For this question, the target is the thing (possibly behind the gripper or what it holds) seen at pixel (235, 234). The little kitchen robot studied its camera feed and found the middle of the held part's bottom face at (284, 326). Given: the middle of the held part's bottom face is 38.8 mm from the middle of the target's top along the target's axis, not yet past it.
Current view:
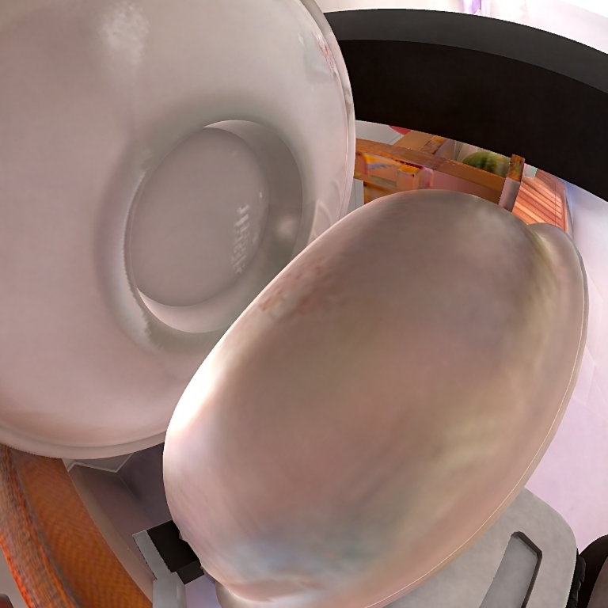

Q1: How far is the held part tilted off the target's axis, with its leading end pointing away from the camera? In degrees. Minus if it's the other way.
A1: -19
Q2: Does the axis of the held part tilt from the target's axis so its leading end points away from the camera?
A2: no
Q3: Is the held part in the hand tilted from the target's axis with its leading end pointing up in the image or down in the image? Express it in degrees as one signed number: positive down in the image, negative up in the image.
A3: -14
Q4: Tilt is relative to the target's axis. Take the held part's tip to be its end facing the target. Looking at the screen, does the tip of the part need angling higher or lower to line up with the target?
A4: Lower
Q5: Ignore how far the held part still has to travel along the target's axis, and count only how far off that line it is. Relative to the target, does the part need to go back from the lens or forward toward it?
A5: Forward toward the lens, 23 mm.
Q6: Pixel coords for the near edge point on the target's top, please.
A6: (130, 166)
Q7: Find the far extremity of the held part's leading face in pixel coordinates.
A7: (310, 319)
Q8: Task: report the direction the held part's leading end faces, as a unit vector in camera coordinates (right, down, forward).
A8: [-0.74, -0.65, 0.14]
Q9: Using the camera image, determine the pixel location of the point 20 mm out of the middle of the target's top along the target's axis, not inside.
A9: (261, 245)
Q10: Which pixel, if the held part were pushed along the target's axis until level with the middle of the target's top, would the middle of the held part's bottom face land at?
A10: (234, 296)
